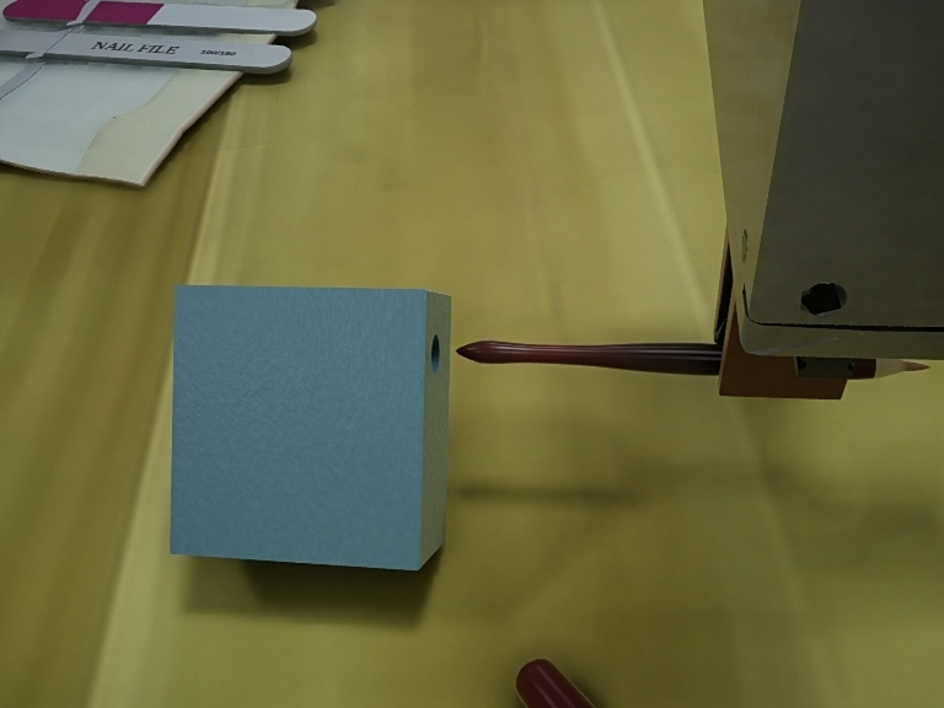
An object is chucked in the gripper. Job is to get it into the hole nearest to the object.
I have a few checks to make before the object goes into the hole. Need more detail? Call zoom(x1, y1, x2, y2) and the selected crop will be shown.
zoom(380, 260, 570, 450)
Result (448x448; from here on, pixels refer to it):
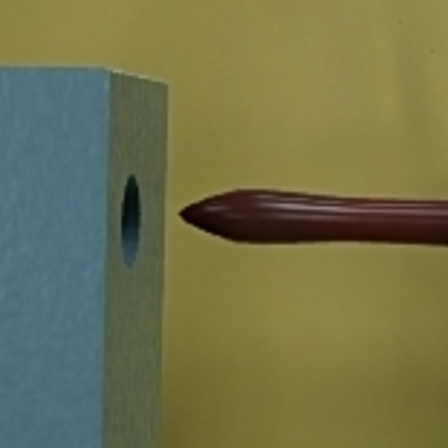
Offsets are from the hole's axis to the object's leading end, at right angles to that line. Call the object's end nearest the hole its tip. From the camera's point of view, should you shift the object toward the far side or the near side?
The near side
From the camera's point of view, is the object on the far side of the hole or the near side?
The far side
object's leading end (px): [177, 213]
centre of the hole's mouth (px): [131, 221]
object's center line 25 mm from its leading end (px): [418, 222]
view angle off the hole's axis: 78 degrees
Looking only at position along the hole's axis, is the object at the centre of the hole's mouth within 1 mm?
no
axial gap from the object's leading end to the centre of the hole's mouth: 4.3 mm
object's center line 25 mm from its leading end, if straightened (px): [417, 220]
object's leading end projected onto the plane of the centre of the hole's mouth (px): [137, 212]
